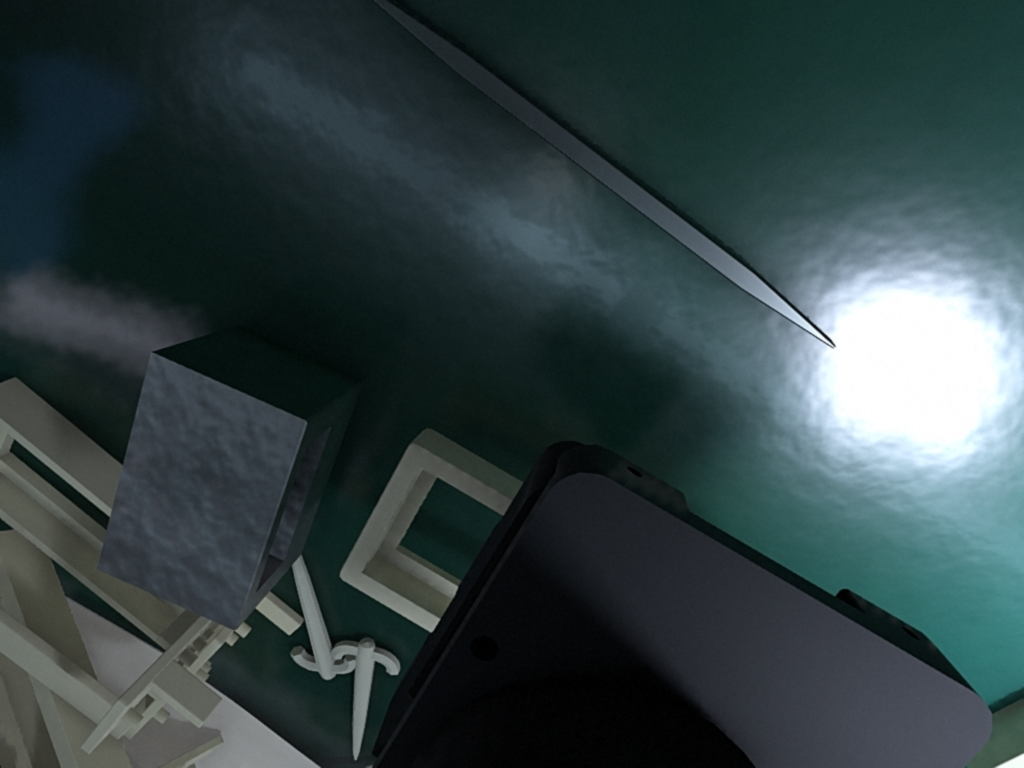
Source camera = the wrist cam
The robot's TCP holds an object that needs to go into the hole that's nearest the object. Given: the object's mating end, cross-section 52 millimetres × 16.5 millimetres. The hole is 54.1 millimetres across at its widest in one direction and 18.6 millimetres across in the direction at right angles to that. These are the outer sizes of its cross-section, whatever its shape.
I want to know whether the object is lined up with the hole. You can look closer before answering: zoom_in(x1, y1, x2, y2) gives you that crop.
zoom_in(140, 150, 600, 610)
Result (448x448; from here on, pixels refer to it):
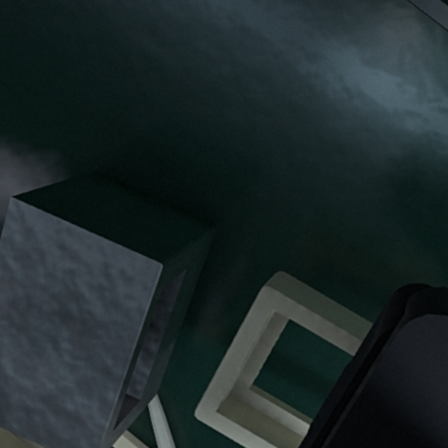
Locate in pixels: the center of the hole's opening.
[150, 349]
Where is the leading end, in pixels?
[235, 341]
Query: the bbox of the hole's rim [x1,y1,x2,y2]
[112, 268, 186, 431]
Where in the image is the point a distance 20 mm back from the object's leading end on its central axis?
[289, 373]
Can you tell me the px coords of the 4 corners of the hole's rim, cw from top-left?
[161, 288], [186, 268], [140, 400], [112, 431]
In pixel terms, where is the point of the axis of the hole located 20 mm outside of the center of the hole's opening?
[206, 374]
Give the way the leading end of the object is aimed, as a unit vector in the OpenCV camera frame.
[-0.86, -0.50, 0.02]
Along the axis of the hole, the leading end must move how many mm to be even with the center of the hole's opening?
24.5 mm
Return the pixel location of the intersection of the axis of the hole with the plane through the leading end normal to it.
[218, 380]
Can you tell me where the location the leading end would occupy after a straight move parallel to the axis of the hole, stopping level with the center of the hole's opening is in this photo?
[166, 310]
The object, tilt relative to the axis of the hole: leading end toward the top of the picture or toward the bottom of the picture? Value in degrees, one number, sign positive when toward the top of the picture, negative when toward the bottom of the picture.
6
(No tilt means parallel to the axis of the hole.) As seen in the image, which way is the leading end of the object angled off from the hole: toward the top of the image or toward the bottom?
top
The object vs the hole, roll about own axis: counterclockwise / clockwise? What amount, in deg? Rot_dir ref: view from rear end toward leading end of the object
3° clockwise
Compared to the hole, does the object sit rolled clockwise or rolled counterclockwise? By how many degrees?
3° clockwise
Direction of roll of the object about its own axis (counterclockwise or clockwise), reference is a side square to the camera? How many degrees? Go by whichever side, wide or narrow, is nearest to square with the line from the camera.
29° counterclockwise
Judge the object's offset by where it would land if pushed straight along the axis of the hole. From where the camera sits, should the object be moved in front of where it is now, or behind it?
behind
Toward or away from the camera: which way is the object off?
Toward the camera
